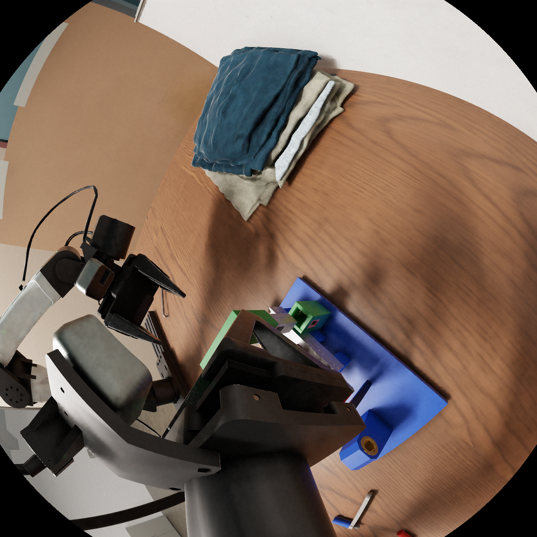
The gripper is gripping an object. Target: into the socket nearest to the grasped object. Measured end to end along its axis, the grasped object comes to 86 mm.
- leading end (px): (290, 322)
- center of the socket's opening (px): (298, 317)
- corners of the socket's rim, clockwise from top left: (297, 306), (307, 316), (299, 328), (289, 318)
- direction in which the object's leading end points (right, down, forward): [0.55, 0.14, 0.82]
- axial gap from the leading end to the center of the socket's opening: 12.9 mm
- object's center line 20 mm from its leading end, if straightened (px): (279, 324)
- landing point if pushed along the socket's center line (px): (297, 321)
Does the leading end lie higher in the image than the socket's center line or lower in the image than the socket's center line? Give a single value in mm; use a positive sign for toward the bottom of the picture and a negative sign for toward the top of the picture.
3.6
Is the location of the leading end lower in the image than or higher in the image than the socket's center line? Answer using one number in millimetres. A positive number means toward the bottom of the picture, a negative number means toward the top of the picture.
3.6
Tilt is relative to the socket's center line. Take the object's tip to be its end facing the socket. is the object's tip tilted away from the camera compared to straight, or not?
yes
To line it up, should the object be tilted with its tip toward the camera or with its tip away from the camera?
Tilt it 5.5° with its tip toward the camera.
